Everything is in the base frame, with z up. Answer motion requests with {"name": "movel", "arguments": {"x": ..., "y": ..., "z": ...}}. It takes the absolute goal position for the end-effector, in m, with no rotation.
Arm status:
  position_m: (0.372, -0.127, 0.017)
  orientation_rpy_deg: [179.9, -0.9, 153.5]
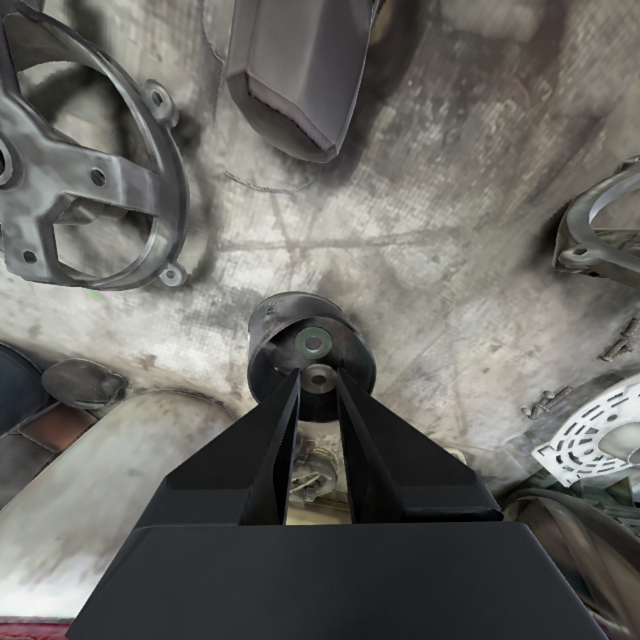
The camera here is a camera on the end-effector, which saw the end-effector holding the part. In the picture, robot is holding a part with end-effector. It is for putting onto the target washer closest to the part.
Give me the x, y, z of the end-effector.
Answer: (0.372, -0.127, 0.017)
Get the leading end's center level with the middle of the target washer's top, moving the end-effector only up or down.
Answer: {"name": "movel", "arguments": {"x": 0.372, "y": -0.127, "z": -0.006}}
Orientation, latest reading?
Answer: [179.9, -0.9, 153.5]
